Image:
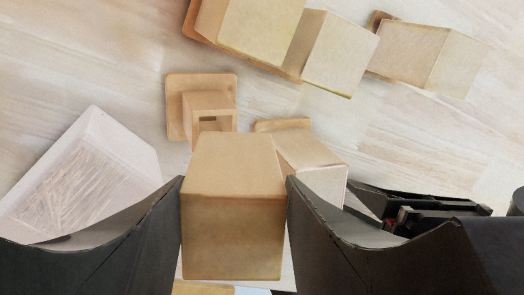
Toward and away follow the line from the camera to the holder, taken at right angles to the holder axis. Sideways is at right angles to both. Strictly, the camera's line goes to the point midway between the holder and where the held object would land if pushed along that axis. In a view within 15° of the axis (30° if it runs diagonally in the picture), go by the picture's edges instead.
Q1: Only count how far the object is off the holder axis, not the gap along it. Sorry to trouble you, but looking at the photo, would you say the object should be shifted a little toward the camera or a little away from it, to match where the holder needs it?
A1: toward

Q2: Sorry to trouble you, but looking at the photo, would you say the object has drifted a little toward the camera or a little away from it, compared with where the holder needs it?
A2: away

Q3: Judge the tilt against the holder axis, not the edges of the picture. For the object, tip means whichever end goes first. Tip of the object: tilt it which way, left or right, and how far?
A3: 11.8° to the left

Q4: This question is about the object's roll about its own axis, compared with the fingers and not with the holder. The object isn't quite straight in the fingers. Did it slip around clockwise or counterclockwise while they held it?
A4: It slipped around clockwise, 1.8 degrees.

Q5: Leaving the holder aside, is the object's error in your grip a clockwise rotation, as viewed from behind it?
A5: Yes

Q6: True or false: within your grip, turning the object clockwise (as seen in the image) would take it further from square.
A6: True

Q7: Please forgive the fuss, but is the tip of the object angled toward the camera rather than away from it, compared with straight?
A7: No
